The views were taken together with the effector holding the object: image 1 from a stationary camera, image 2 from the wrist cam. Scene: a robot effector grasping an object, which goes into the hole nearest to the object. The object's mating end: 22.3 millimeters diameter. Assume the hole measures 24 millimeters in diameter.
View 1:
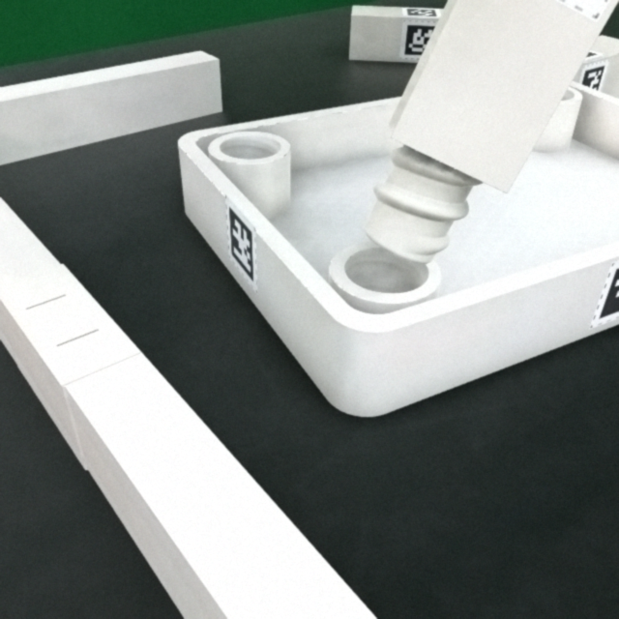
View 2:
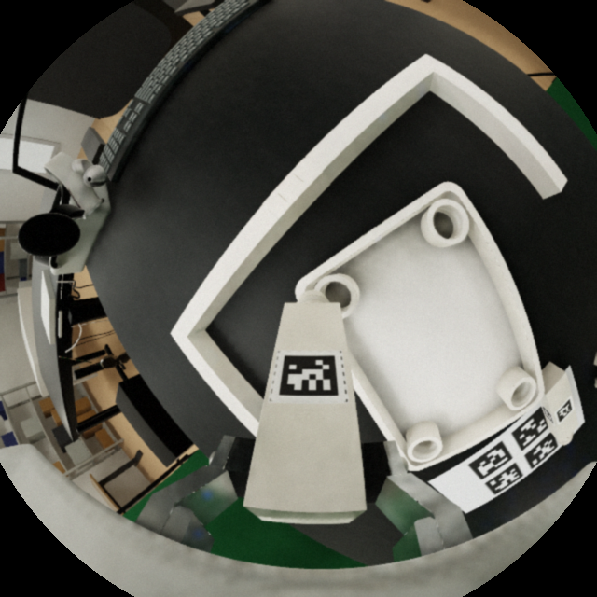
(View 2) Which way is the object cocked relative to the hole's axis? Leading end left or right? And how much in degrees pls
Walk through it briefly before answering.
Leading end at [312, 302]
50 mm back along its center line: [311, 354]
If it were straight, that would be at [284, 318]
The difference has a component of 24.1 px right
At about 2.0 px/mm, that's 24.1 / 2.0 = 12.0 mm
Its back end leans asin(12.0 / 50) = 14° that way, so its leading end points left
Answer: 14 deg left
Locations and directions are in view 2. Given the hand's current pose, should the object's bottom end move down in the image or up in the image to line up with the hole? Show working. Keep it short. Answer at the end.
Leading end at [312, 302], hole at [334, 298]
Gap along the axis ≈ 15.2 mm
Pushed straight in, it lands at [318, 299]
Its miss has a component of 2.1 px down in the image
Scale that way ≈ 1.38 px/mm
Offset = 2.1 / 1.38 = 1.5 mm
Answer: up
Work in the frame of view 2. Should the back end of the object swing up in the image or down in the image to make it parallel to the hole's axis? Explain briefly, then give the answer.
Leading end at [312, 302]
50 mm back along its center line: [311, 354]
If it were straight, that would be at [284, 318]
The difference has a component of 36.3 px down in the image
At about 2.0 px/mm, that's 36.3 / 2.0 = 18.2 mm
Its back end leans asin(18.2 / 50) = 21° that way, so its leading end points up in the image
Answer: up
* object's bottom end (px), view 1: [396, 246]
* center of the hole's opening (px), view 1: [386, 269]
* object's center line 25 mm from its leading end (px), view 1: [441, 159]
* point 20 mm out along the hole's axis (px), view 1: [393, 208]
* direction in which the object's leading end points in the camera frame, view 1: [-0.41, 0.83, 0.38]
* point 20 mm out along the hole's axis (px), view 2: [329, 302]
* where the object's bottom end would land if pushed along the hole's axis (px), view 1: [390, 293]
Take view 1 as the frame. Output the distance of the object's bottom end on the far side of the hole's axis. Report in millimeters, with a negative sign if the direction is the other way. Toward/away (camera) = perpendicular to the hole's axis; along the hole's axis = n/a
-12.0
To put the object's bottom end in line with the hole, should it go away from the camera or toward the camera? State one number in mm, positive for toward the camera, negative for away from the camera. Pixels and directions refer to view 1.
-12.0
